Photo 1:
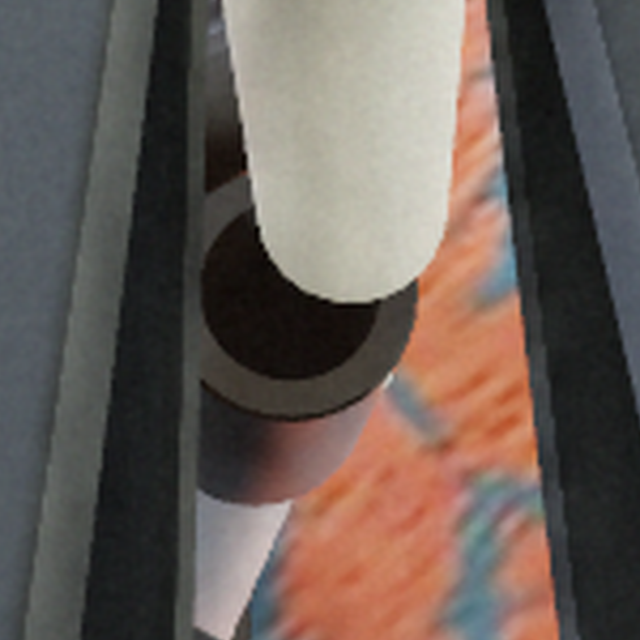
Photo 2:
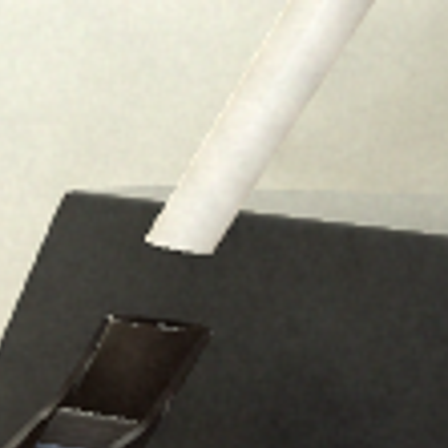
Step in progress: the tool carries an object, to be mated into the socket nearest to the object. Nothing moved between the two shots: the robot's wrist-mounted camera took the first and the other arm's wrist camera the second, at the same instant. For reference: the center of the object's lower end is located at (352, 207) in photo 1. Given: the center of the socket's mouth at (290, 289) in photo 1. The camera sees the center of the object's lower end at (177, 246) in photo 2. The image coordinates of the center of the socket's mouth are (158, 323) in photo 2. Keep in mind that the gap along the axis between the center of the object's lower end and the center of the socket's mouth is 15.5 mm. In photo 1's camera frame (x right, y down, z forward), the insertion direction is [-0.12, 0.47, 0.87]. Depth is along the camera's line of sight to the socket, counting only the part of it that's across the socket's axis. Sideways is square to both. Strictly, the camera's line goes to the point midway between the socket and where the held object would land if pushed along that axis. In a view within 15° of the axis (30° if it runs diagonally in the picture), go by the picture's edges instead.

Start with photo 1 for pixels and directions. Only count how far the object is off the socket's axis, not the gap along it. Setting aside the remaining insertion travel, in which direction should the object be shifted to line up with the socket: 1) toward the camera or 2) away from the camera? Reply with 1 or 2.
1
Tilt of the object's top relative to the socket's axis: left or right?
left
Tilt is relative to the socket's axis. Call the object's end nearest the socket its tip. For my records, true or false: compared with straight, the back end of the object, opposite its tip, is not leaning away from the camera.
True
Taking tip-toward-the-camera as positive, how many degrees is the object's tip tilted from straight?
-3 degrees
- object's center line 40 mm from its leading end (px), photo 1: (345, 29)
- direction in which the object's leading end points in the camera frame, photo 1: [-0.02, 0.45, 0.89]
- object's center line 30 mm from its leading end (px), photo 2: (279, 82)
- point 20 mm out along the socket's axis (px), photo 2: (209, 224)
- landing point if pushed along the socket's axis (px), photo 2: (140, 321)
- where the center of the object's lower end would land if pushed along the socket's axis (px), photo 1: (332, 265)
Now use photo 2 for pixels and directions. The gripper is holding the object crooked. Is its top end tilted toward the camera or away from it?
toward
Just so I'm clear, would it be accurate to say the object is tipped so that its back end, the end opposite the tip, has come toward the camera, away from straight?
Yes
